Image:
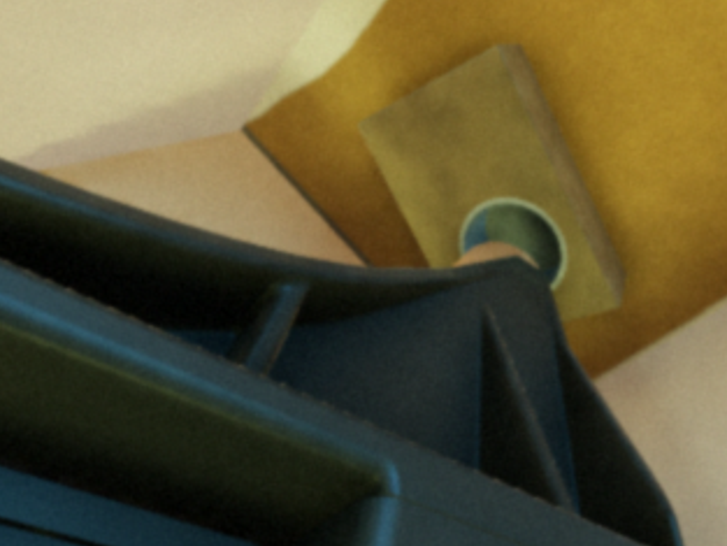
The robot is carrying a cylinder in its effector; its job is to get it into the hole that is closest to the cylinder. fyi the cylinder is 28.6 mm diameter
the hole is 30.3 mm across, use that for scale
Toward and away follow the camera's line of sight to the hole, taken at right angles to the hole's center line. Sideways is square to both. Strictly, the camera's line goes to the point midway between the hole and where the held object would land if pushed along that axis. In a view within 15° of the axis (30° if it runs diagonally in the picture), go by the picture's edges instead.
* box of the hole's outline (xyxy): [464, 203, 561, 297]
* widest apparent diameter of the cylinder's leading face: 95 px
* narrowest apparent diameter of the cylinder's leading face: 80 px
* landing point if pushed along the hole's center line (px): (501, 283)
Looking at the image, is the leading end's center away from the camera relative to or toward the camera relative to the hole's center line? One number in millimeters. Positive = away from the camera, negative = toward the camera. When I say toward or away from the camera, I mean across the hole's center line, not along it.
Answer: 11.0
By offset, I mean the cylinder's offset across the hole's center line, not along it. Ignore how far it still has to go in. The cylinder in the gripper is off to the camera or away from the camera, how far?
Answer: Away from the camera, 11.0 mm.
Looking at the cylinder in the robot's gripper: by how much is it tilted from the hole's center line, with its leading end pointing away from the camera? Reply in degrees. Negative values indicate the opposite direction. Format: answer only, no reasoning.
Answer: 1
